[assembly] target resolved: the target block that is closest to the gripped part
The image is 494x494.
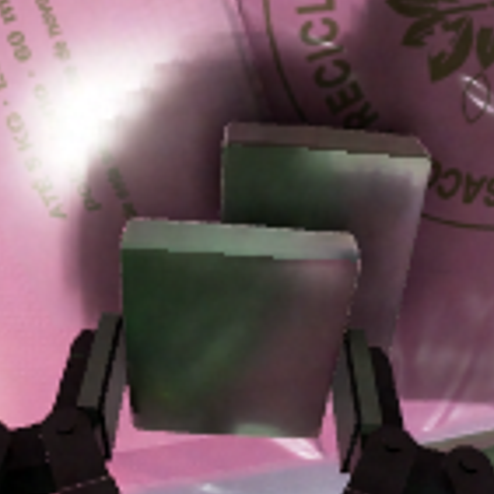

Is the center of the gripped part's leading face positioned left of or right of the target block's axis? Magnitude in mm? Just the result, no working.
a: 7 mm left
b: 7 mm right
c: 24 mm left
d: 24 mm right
c
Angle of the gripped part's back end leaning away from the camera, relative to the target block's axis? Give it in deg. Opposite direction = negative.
4
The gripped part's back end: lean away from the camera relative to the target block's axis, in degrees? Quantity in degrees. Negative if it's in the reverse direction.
4
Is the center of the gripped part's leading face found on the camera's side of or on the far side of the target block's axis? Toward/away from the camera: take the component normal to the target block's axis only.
far side
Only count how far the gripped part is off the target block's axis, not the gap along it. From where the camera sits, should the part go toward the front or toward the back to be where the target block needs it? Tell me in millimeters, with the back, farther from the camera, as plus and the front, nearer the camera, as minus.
-12 mm
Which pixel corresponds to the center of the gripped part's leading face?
[233, 325]
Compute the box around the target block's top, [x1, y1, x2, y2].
[213, 142, 434, 384]
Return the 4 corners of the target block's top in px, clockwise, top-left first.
[223, 142], [434, 159], [383, 384], [213, 376]
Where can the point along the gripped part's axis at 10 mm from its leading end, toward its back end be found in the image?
[232, 349]
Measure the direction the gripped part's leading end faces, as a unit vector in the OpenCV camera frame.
[-0.03, -0.58, 0.81]
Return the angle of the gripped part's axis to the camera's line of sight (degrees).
42°
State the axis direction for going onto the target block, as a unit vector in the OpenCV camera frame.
[-0.02, -0.52, 0.85]
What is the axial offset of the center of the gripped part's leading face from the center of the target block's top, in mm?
6 mm
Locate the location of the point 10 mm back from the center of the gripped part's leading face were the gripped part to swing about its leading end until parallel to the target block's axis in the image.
[231, 347]
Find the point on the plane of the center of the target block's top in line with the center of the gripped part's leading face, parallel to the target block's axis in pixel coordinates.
[233, 313]
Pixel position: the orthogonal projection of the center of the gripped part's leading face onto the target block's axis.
[315, 290]
